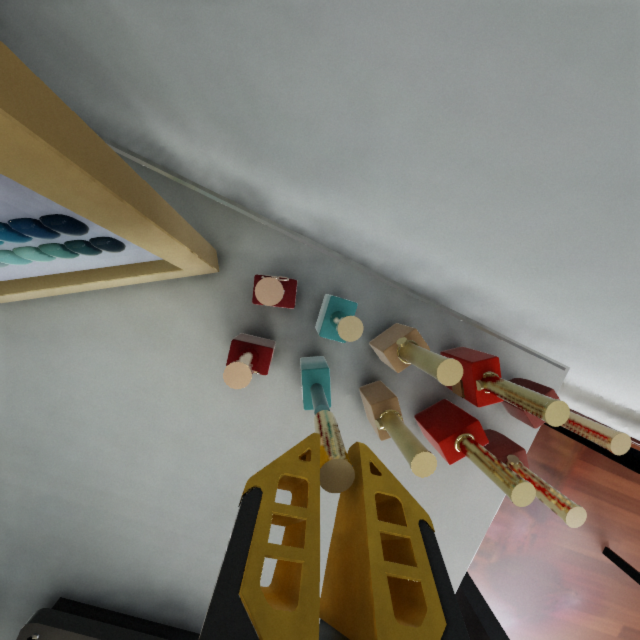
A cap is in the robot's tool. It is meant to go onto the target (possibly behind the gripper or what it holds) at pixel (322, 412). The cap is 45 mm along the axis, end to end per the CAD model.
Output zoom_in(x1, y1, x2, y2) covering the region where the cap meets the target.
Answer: zoom_in(280, 370, 380, 470)
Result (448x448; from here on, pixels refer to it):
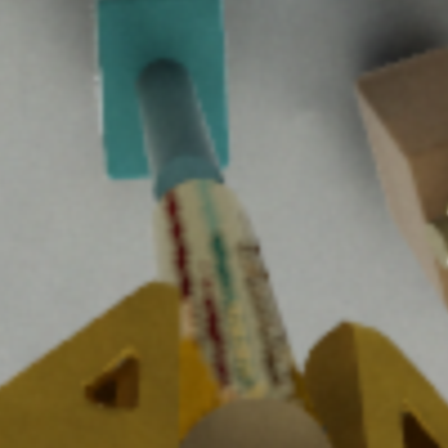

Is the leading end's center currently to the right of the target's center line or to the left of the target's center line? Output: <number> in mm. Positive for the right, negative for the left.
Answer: 0.1

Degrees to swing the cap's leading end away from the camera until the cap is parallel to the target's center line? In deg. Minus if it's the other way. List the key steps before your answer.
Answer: If it were straight, the cap would be seen about 27° from end-on
It's seen about 28° from end-on
Its rear end leans 28 - 27 = 1° further from the camera, so its leading end points nearer to the camera
So: 1

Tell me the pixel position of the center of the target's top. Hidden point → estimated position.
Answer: [189, 189]

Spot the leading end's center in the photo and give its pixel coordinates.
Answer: [199, 227]

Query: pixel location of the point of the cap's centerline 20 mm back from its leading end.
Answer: [218, 317]

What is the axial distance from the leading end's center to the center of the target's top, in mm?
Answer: 7.0

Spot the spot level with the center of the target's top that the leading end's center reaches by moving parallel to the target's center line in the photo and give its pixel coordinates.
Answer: [193, 201]

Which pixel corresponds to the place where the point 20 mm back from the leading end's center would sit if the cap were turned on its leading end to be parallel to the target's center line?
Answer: [220, 313]

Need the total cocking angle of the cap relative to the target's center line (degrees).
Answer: 1
